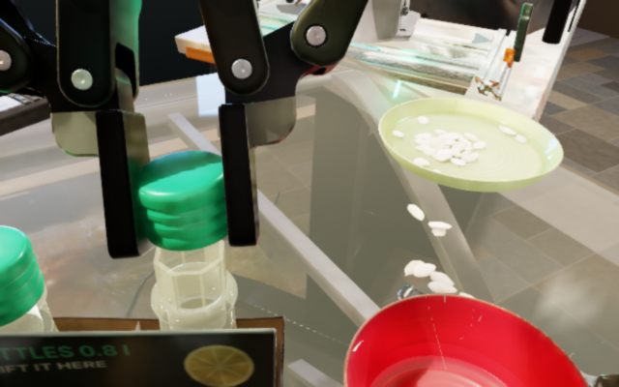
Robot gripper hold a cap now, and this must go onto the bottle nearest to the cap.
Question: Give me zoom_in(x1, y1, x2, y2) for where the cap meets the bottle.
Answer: zoom_in(110, 110, 300, 300)
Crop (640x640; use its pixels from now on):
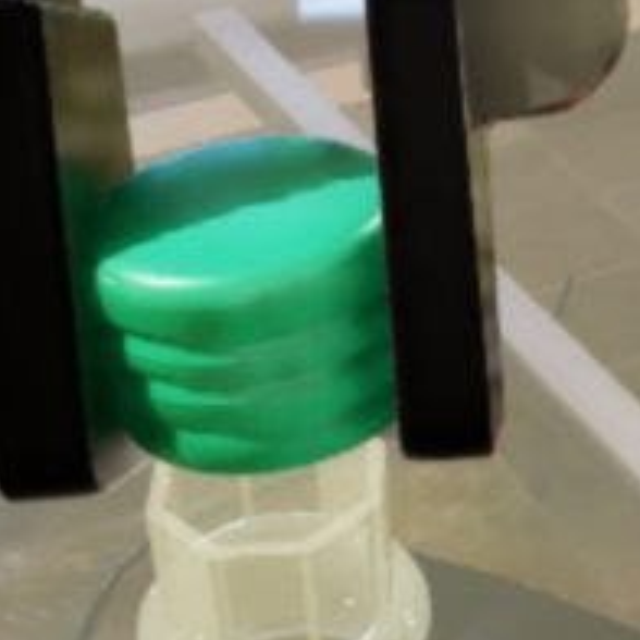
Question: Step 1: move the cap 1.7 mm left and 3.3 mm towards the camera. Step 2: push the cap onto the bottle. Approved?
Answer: Not yet. Swing the cap's top 5 degrees right and 4 degrees towards the camera, pivoting on its leading end. Then make that move, and push it straight on.
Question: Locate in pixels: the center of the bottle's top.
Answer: [268, 477]
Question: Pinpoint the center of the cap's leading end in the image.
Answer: [279, 386]
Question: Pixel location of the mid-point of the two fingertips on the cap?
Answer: [276, 444]
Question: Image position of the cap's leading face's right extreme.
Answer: [433, 356]
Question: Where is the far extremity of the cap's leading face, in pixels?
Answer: [270, 307]
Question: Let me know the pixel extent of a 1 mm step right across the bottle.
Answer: 12.4
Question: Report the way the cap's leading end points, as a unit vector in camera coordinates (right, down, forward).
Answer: [0.06, 0.85, 0.52]
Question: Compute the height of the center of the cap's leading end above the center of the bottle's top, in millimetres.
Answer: 6.8
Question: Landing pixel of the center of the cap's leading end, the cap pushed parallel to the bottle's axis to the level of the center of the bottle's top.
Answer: [286, 449]
